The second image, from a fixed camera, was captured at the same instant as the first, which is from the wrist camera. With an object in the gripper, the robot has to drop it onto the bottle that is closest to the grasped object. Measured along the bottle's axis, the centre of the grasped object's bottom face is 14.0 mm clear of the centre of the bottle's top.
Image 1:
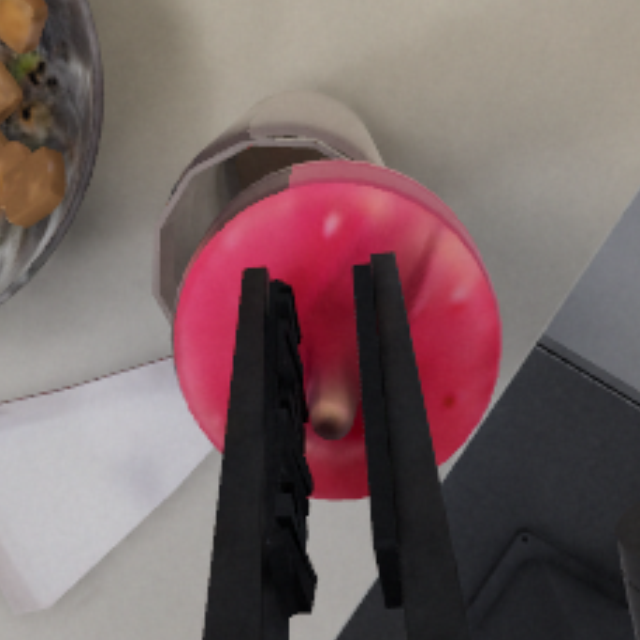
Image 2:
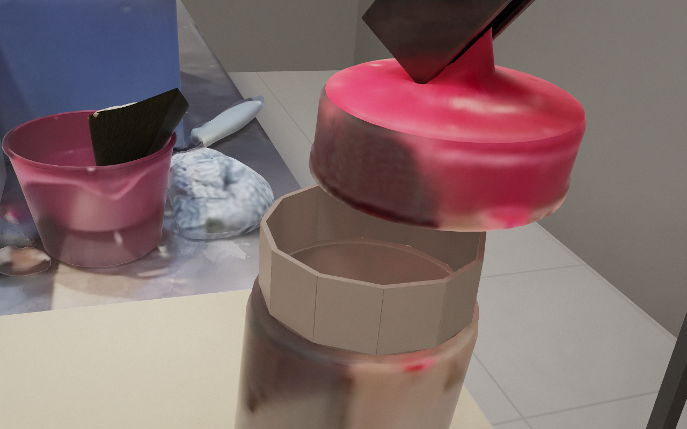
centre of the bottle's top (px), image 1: (278, 266)
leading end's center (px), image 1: (336, 314)
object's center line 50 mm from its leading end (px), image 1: (325, 390)
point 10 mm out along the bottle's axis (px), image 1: (274, 274)
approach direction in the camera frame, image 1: [0.02, -0.15, 0.99]
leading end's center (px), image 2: (436, 169)
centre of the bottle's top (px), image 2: (374, 226)
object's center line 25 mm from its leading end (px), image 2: (449, 67)
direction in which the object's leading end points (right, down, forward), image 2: [-0.06, 0.88, 0.47]
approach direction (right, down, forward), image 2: [-0.07, 0.89, 0.45]
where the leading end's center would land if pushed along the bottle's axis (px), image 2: (428, 220)
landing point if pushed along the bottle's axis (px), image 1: (337, 300)
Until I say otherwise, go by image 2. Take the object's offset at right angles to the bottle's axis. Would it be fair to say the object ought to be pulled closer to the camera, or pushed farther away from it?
pulled
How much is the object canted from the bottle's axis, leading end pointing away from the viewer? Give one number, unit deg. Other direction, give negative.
1
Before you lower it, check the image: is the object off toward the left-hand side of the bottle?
No
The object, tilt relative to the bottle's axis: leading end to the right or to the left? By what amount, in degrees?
right, 1 degree
